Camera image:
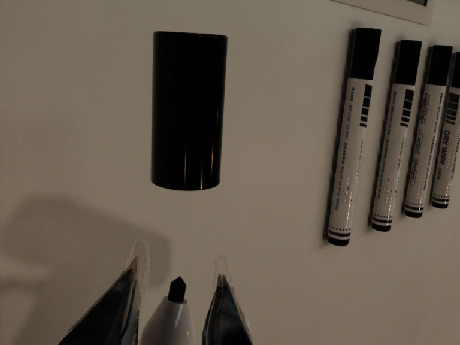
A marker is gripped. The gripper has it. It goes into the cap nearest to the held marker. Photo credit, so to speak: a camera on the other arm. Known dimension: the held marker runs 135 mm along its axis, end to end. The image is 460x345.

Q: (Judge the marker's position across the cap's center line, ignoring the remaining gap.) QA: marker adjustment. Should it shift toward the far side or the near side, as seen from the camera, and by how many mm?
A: Near side, 6 mm

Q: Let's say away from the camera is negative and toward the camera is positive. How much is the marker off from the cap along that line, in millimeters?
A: -6 mm

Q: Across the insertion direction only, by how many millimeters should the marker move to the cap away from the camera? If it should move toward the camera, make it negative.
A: -6 mm

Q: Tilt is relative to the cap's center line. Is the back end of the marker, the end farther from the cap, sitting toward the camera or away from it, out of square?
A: Toward the camera

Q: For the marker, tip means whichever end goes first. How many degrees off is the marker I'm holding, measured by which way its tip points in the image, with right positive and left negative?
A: 9°
